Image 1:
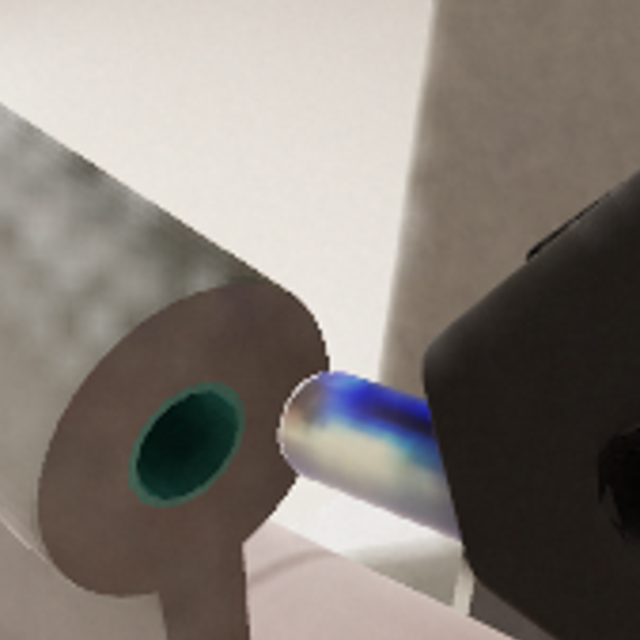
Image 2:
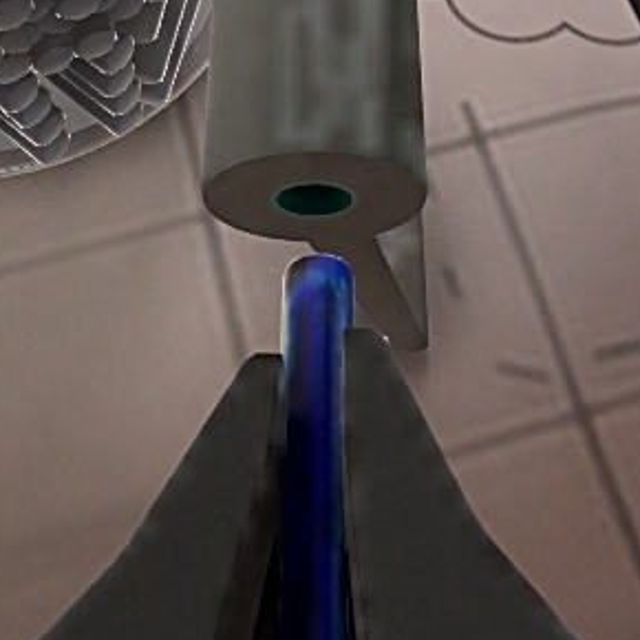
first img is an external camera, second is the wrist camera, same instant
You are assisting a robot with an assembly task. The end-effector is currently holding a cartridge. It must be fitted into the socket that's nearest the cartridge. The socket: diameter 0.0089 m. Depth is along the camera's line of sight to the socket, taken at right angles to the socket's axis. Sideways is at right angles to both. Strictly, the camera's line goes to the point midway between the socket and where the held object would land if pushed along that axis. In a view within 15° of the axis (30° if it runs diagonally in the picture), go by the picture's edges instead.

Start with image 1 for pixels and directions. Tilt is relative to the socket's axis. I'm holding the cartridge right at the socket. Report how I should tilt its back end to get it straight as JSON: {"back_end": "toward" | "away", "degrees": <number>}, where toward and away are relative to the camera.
{"back_end": "away", "degrees": 10}

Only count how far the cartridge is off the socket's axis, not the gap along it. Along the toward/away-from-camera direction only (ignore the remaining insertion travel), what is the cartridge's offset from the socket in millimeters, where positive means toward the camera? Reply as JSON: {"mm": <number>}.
{"mm": 5}

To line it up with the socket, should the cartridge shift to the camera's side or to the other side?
the other side

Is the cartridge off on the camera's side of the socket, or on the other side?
the camera's side

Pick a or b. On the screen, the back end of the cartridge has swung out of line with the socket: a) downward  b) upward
b

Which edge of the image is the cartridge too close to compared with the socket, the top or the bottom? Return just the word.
top
